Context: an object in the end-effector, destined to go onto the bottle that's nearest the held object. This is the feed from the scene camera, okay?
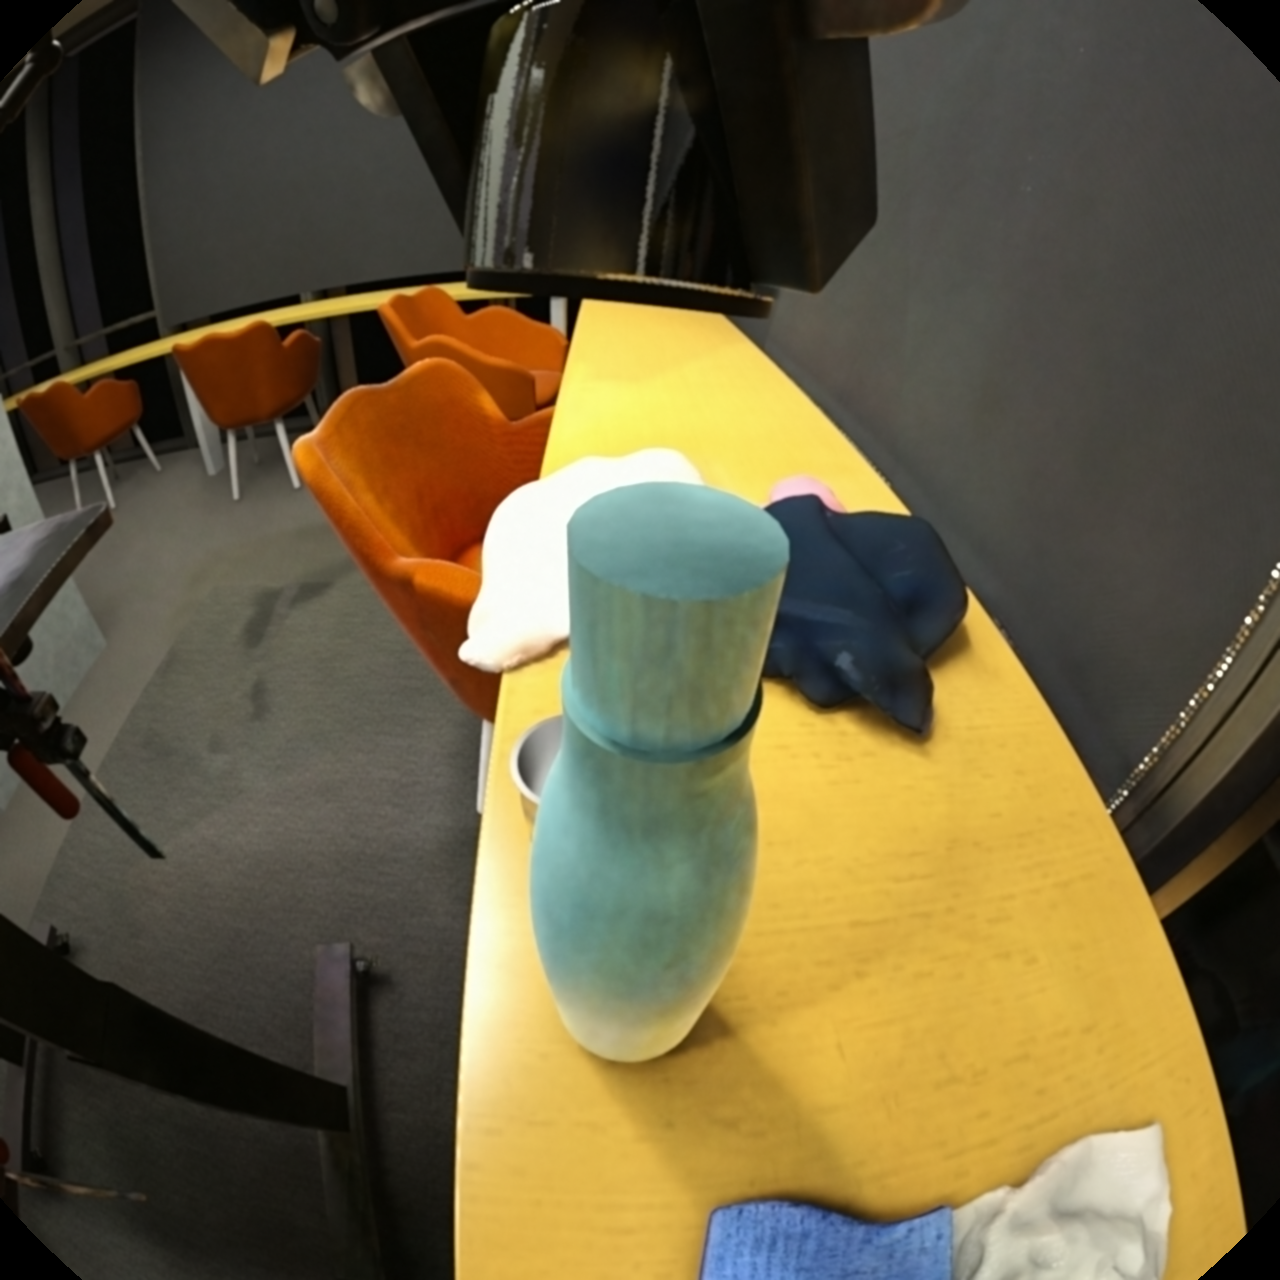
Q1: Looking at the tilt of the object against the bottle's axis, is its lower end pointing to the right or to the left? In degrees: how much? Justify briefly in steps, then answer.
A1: Lower end at x=618, y=296
30 mm back along its center line: x=650, y=67
If it were straight, that would be at x=629, y=61
The difference has a component of 21.2 px to the right
At about 8.96 px/mm, that's 21.2 / 8.96 = 2.4 mm
Its tail end leans asin(2.4 / 30) = 5° that way, so its lower end points to the left
=> Left, 5°
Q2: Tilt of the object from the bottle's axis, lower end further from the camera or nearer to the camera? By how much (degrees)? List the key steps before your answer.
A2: If it were straight, the object would be seen about 82° from end-on
It's seen about 86° from end-on
Its tail end leans 86 - 82 = 4° further from the camera, so its lower end points nearer to the camera
=> Nearer, 4°
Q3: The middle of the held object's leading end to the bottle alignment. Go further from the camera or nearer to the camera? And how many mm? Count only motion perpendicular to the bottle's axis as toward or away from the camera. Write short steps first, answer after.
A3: Lower end at x=618, y=296, bottle at x=678, y=529
Gap along the axis ≈ 32.0 mm
Pushed straight on, it lands at x=612, y=521
Its miss has a component of 4.0 px further from the camera
Scale that way ≈ 3.49 px/mm
Offset = 4.0 / 3.49 = 1.1 mm
=> Nearer, 1.1 mm
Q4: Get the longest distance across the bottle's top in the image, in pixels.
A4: 226 px
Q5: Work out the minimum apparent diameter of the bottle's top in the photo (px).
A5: 114 px
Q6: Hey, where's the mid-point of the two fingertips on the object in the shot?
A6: x=666, y=242
